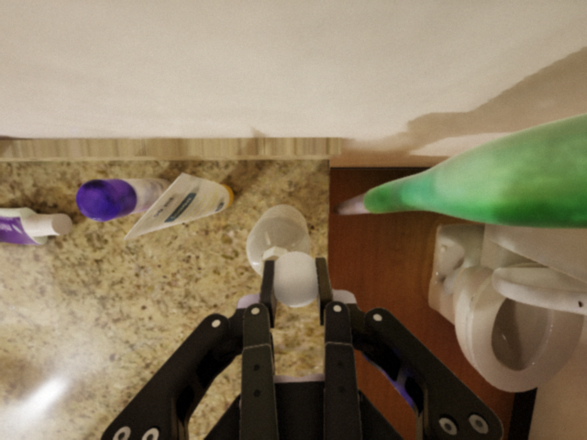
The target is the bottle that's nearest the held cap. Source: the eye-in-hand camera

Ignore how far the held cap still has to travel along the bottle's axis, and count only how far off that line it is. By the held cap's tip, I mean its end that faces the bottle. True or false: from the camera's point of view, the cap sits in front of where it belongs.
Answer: True
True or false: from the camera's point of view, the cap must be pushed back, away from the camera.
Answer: True
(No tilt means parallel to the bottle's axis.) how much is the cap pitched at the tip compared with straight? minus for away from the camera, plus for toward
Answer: +17°
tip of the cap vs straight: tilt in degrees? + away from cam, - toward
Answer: -17°
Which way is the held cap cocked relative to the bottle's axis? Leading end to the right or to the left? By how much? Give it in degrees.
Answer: Left, 2°
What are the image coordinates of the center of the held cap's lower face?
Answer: (295, 269)
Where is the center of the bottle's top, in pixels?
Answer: (274, 269)
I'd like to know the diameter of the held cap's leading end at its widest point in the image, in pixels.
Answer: 43 px
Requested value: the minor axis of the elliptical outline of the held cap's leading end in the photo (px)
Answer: 35 px
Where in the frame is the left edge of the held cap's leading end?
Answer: (273, 267)
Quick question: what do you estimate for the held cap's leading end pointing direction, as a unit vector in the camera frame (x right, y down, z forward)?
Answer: [-0.01, -0.45, 0.89]
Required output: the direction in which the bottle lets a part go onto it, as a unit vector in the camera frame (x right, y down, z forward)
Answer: [0.00, -0.17, 0.99]
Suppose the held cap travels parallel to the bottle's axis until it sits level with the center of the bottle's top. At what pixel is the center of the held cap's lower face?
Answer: (295, 265)
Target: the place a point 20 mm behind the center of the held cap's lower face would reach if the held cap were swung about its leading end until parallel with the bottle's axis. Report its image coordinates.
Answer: (295, 281)
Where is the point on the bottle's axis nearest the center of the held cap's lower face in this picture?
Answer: (274, 272)
